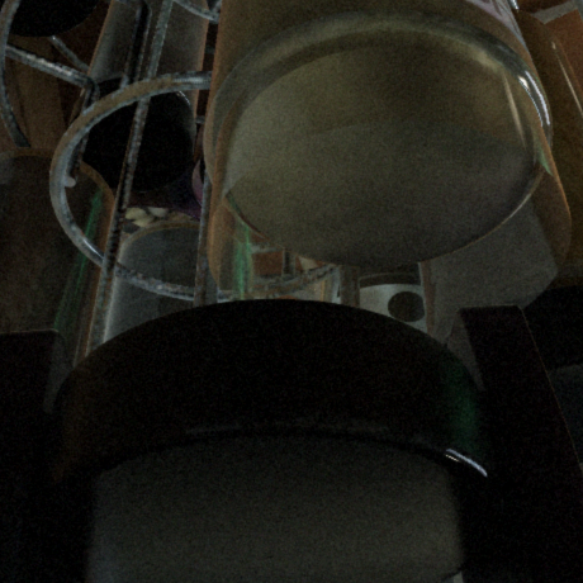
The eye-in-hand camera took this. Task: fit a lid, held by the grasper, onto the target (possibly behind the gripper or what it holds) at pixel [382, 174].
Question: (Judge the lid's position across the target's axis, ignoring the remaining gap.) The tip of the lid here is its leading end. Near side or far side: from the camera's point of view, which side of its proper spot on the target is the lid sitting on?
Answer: Far side

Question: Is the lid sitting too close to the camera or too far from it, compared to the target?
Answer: Too far

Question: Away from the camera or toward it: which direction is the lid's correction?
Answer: Toward the camera.

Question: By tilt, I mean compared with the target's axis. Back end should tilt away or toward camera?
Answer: away

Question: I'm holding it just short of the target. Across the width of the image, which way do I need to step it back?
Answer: To the right.

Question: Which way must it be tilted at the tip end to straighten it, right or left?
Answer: right
